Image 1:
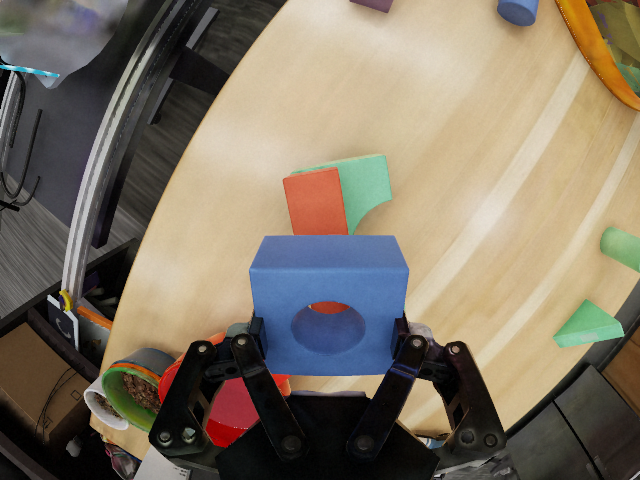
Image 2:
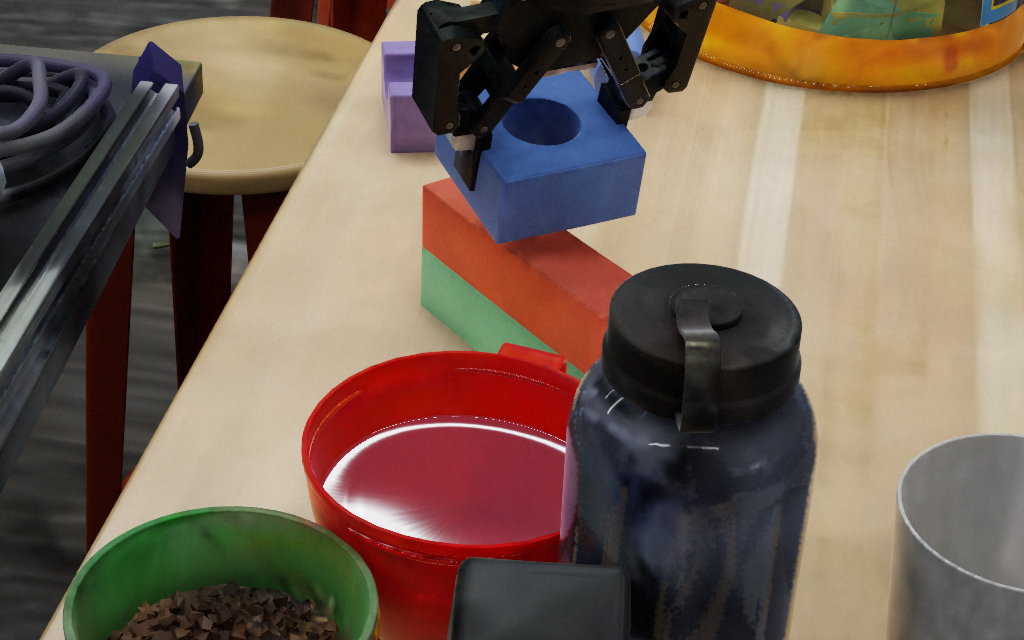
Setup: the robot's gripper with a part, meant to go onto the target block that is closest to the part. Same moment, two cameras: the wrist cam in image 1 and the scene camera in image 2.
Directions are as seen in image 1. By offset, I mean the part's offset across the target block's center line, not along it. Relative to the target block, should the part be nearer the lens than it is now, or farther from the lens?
Farther

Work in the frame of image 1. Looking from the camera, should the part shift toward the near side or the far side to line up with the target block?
Far side

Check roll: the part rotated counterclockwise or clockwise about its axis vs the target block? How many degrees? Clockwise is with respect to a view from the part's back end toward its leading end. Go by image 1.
10.5° clockwise

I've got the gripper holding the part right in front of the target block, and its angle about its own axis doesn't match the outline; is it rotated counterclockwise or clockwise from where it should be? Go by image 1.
It's rotated 10.5° clockwise from where it should be.

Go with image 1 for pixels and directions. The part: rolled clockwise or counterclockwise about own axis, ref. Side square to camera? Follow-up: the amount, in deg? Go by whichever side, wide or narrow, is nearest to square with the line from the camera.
0.5° counterclockwise

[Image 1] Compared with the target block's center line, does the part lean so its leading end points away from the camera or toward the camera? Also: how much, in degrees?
8.6° toward

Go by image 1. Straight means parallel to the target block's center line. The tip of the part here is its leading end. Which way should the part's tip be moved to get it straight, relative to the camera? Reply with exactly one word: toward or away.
away
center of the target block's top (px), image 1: (330, 279)
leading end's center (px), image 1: (329, 289)
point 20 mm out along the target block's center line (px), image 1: (330, 291)
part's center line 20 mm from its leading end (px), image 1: (329, 310)
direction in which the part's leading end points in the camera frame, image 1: [0.03, -0.43, 0.90]
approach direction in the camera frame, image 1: [0.03, -0.29, 0.95]
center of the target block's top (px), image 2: (536, 237)
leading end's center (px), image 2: (533, 184)
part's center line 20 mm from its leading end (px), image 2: (538, 151)
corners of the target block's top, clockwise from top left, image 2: (420, 184), (480, 165), (662, 295), (600, 319)
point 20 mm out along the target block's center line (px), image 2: (538, 203)
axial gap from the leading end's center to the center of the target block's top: 27.7 mm
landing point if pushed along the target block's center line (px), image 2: (531, 232)
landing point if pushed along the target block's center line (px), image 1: (329, 272)
